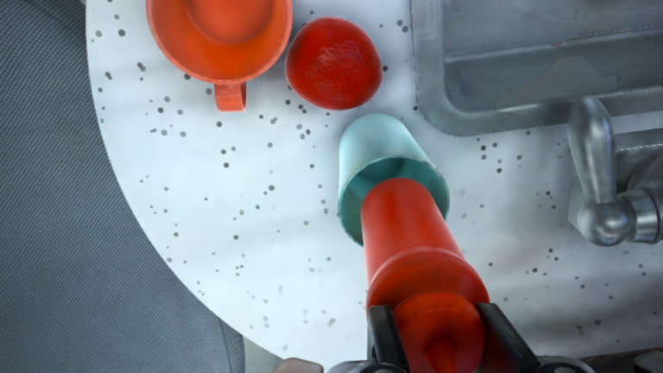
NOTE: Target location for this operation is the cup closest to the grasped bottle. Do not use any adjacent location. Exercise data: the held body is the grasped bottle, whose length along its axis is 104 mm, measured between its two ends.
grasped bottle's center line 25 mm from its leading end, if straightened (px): (407, 242)
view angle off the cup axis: 30 deg
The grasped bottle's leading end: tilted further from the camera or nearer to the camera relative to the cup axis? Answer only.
further
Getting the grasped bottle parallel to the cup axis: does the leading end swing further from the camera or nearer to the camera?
nearer
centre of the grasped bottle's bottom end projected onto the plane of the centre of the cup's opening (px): (395, 206)
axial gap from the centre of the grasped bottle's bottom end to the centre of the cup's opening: 3.6 mm
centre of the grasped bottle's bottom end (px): (397, 210)
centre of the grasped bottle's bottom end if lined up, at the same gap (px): (395, 210)
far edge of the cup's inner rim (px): (408, 249)
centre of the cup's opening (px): (394, 206)
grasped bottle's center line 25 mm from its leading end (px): (405, 238)
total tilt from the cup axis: 4 deg
